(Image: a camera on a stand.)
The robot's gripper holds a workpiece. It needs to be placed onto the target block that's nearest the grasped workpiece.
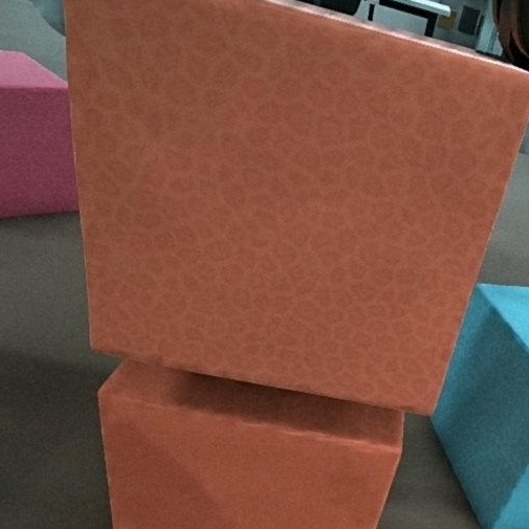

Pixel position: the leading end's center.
(287,315)
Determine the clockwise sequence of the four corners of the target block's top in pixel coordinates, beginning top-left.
(206,254), (413,305), (403,456), (96,388)
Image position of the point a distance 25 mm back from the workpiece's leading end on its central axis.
(304,205)
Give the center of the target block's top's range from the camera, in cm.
13.8 cm
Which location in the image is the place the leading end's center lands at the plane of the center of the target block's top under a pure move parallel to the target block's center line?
(282,348)
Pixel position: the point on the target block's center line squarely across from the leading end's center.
(293,304)
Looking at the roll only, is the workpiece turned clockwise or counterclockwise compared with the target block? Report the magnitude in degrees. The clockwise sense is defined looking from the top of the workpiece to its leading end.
5° counterclockwise
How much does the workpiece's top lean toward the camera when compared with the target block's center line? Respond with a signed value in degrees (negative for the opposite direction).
-3
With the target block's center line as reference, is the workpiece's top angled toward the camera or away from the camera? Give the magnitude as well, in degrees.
3° away
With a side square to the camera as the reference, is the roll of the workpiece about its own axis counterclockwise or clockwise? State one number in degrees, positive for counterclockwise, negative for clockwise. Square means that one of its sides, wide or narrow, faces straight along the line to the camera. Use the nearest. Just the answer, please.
-3
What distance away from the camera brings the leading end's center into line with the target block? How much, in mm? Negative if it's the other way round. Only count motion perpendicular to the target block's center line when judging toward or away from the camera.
4.9
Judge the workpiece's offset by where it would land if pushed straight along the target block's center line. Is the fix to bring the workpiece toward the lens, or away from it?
Away from the lens, 4.9 mm.
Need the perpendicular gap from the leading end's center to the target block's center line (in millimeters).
5.0
